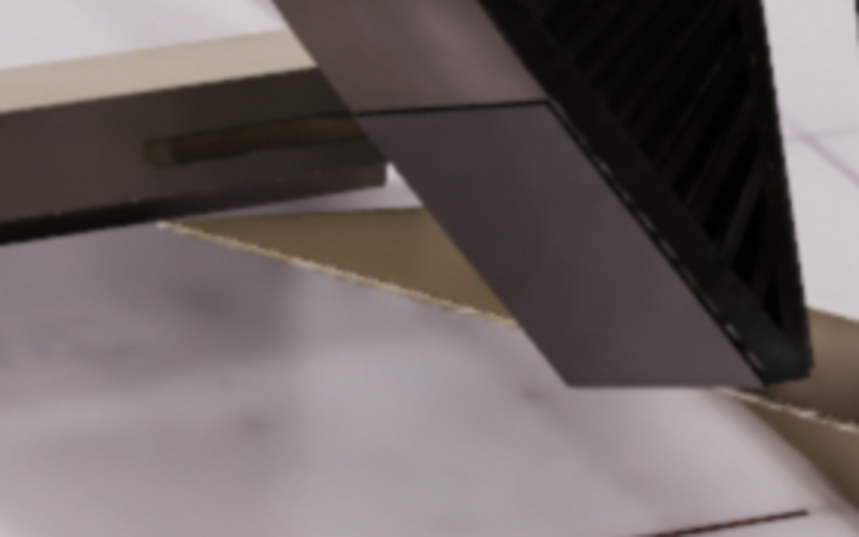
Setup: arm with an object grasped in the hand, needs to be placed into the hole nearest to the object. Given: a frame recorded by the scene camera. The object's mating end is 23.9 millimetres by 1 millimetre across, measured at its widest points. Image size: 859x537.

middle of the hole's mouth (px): (314,129)
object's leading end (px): (294,217)
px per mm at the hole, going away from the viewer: 11.6
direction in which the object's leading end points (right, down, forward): [-0.52, -0.15, 0.84]
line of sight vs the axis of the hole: 30°
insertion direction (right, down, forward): [-0.49, -0.02, 0.87]
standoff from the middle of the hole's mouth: 4.4 mm
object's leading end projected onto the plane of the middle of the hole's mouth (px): (265,216)
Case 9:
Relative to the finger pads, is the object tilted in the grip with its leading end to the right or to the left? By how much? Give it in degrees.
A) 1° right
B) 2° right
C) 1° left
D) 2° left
D
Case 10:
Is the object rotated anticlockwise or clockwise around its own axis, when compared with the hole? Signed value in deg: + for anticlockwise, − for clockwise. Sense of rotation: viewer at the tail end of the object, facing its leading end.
-5
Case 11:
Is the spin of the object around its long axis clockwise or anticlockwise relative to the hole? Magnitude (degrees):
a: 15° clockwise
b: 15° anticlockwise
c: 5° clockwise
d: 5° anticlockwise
c
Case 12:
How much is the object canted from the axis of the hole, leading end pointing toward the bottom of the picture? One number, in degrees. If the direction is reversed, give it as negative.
-7
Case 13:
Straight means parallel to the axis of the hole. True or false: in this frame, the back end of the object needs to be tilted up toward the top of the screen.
True
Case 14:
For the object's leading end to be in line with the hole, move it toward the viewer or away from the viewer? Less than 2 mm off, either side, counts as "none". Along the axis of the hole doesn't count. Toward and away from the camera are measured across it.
away
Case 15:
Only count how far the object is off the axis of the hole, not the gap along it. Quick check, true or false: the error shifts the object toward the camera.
True
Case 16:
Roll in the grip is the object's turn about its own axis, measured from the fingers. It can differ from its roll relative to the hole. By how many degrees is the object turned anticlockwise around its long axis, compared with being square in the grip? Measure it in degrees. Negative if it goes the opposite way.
-5
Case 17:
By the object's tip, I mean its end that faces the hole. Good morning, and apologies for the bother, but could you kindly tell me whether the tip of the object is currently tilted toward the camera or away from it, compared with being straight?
Toward
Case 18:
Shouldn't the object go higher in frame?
Yes
